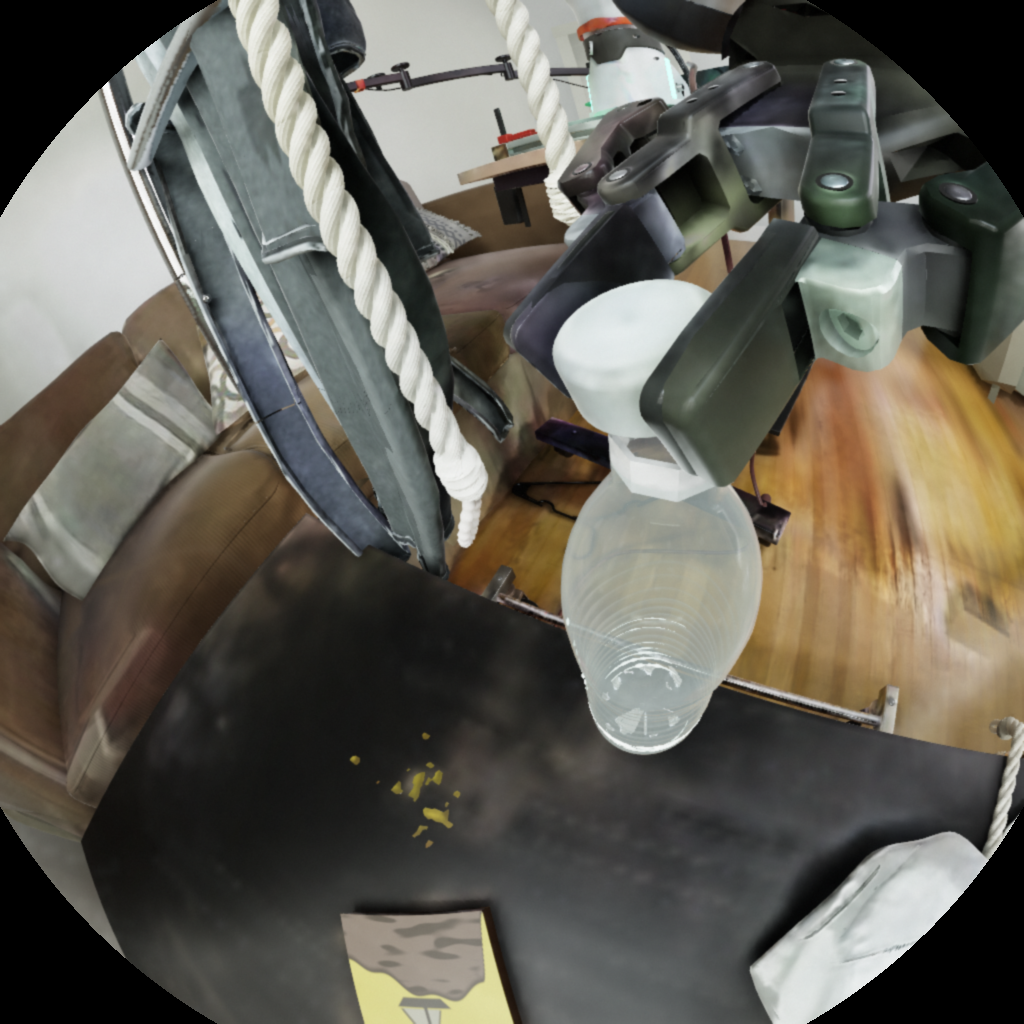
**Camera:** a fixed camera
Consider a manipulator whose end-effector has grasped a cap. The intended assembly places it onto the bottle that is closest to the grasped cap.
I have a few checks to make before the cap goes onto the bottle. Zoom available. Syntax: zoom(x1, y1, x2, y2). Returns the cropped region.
zoom(460, 300, 760, 600)
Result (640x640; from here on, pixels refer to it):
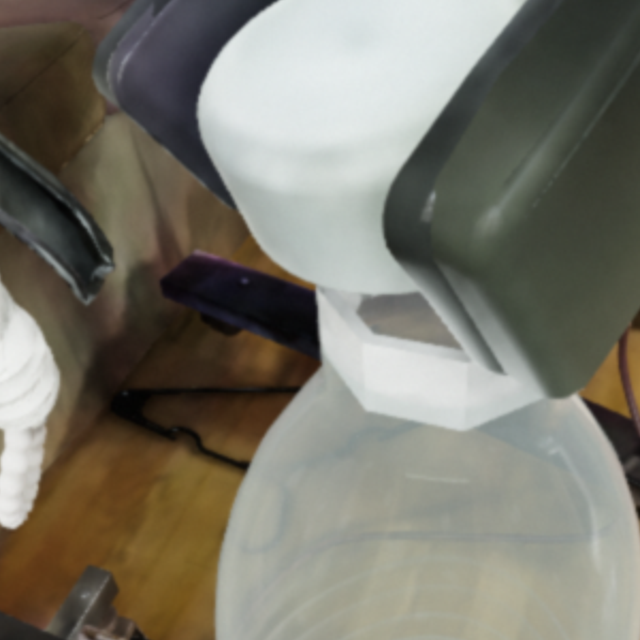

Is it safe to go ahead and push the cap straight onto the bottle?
Not yet. Tilt the cap's top 11° right and 11° away from the camera, pivoting on its bottom. Shift the cap 2.5 mm right and 2.1 mm away from the camera. Then push it straight on.

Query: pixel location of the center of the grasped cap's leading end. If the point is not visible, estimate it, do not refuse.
(412, 162)

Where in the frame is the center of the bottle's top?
(443, 274)

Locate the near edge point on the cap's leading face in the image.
(421, 294)

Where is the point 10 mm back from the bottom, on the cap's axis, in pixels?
(378, 65)

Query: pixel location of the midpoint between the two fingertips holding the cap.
(290, 215)

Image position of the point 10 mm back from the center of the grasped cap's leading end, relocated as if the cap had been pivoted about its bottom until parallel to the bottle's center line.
(403, 50)

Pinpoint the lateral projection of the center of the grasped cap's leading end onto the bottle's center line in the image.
(440, 149)
